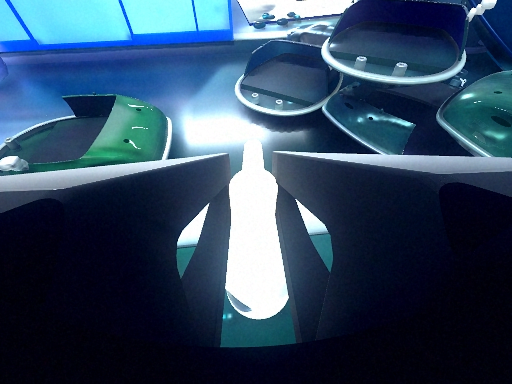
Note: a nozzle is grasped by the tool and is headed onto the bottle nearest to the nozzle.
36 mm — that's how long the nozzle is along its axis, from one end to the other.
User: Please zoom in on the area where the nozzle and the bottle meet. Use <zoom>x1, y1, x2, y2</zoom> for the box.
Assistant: <zoom>150, 120, 350, 320</zoom>
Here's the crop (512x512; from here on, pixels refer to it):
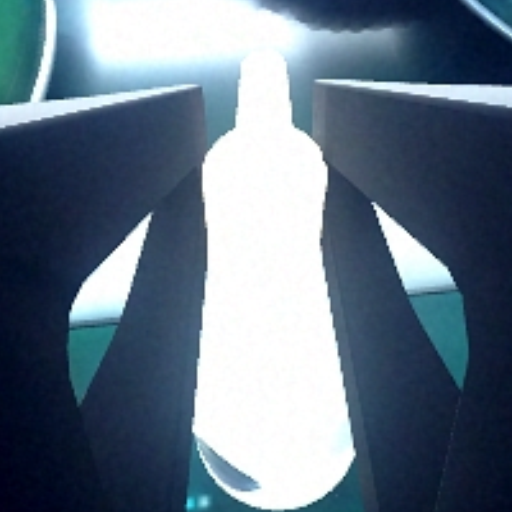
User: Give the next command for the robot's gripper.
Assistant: Shift the nozzle 3.0 mm to the right and 3.9 mm further from the camera. Then slide it straight on.
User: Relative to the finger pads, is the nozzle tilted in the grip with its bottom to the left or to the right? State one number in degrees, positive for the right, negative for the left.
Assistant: 1
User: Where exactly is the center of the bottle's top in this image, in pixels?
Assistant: [283, 303]
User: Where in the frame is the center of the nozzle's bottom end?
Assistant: [265, 246]
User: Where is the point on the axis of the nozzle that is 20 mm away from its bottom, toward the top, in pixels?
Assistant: [260, 158]
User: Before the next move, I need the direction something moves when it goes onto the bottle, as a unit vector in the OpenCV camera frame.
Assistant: [0.01, 0.63, 0.77]
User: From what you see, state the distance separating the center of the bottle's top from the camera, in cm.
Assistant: 11.6 cm
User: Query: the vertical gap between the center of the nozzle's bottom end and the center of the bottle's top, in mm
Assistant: 25.5
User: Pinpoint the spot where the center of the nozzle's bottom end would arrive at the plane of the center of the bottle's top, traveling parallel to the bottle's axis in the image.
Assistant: [267, 322]
